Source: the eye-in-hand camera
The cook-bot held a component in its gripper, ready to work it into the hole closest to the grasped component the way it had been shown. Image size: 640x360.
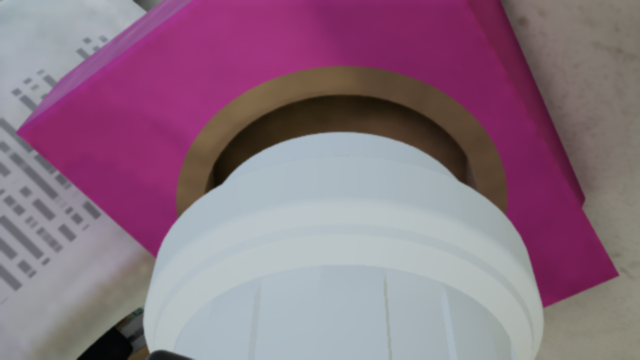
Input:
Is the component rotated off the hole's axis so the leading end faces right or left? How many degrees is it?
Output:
right, 1.1°
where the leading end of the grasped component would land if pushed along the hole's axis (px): [340, 229]
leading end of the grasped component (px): [340, 239]
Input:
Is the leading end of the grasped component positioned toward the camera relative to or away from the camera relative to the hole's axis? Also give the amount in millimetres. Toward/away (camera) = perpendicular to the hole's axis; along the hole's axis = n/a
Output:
away, 3.0 mm
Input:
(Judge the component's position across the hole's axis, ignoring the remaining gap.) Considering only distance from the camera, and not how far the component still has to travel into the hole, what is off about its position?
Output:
It is too far from the camera
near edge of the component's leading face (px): [335, 131]
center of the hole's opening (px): [341, 218]
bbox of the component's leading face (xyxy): [208, 131, 474, 321]
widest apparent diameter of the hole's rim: 276 px
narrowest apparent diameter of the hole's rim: 219 px
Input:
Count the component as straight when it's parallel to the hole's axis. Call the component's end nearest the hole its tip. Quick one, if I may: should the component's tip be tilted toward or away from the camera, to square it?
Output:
Away
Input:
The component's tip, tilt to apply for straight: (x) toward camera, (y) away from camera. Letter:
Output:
y
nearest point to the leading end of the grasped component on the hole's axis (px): [341, 228]
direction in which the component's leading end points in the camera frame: [0.02, -0.64, 0.77]
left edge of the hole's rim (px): [205, 223]
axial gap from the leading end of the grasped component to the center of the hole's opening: 3.6 mm
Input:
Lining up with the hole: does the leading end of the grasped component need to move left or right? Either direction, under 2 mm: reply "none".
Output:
none
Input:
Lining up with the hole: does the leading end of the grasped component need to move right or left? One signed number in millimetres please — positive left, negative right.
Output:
-0.4
